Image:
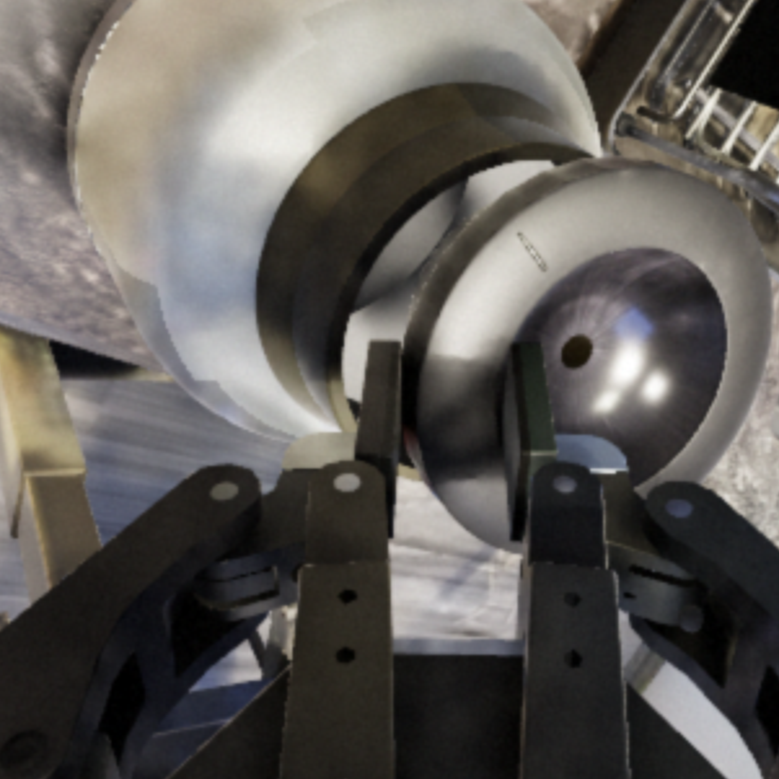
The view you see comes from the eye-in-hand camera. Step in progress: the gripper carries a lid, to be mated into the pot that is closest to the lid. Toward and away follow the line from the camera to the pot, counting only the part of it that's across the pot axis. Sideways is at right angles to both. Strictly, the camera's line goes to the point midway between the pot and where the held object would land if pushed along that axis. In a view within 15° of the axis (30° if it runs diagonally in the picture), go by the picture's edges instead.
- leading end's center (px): [523, 315]
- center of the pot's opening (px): [504, 327]
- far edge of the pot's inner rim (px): [590, 398]
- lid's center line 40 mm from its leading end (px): [612, 376]
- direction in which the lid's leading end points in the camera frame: [-0.44, -0.33, 0.84]
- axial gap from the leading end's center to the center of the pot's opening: 7.7 mm
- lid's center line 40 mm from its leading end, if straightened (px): [622, 396]

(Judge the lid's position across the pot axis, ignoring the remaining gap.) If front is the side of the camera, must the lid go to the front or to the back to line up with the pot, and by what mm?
To the back, 5.2 mm.

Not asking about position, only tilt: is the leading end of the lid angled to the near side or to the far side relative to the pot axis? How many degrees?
far side, 9°

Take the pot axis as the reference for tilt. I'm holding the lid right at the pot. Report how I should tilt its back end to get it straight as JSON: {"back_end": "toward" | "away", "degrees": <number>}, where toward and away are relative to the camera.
{"back_end": "away", "degrees": 9}

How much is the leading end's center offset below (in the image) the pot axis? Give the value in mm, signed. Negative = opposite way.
-5.7

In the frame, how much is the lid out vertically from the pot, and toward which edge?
5.7 mm, toward the top edge

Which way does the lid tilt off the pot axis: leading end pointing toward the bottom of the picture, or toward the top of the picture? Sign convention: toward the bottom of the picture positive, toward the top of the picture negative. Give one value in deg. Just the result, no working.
3

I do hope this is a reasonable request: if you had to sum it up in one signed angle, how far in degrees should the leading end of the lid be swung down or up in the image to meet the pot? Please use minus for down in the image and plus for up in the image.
+3°
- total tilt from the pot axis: 9°
